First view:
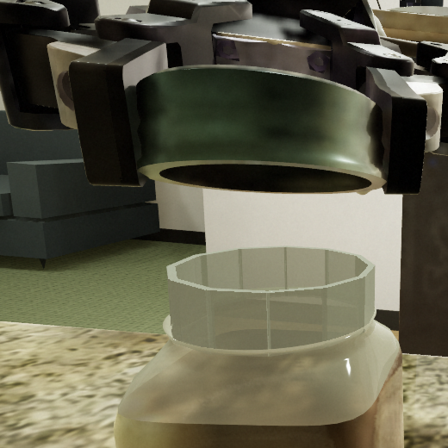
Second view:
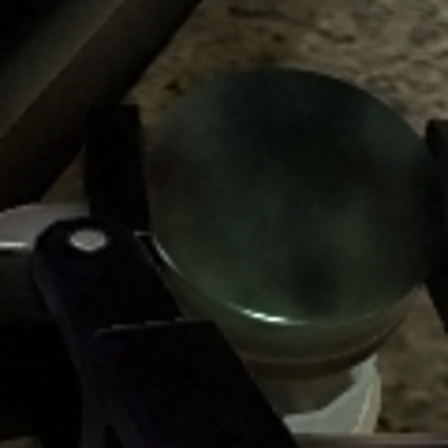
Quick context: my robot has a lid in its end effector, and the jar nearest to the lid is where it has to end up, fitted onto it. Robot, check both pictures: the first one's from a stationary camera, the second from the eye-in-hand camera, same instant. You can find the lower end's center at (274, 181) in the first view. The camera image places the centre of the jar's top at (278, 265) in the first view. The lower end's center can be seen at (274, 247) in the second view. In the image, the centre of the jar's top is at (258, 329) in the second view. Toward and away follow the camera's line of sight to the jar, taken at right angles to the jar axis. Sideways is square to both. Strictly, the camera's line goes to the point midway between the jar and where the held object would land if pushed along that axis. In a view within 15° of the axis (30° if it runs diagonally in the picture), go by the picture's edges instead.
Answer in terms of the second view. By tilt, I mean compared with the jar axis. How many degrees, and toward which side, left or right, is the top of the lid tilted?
3.6 degrees, right

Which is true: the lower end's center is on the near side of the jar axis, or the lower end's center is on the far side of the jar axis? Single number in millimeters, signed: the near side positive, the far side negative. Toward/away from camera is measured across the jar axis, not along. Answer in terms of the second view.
-0.2

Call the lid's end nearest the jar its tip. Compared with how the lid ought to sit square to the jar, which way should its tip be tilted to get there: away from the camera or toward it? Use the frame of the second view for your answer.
Toward it

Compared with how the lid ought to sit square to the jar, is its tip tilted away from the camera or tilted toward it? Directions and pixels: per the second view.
Away from the camera
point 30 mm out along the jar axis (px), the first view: (274, 120)
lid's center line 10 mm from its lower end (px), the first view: (273, 132)
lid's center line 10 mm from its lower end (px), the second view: (286, 209)
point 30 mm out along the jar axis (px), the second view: (285, 185)
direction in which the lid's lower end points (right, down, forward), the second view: [-0.09, 0.65, 0.76]
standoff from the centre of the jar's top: 17.8 mm
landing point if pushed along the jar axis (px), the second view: (259, 328)
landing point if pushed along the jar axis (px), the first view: (277, 266)

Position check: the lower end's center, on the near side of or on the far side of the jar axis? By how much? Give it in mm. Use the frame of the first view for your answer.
near side, 0.2 mm
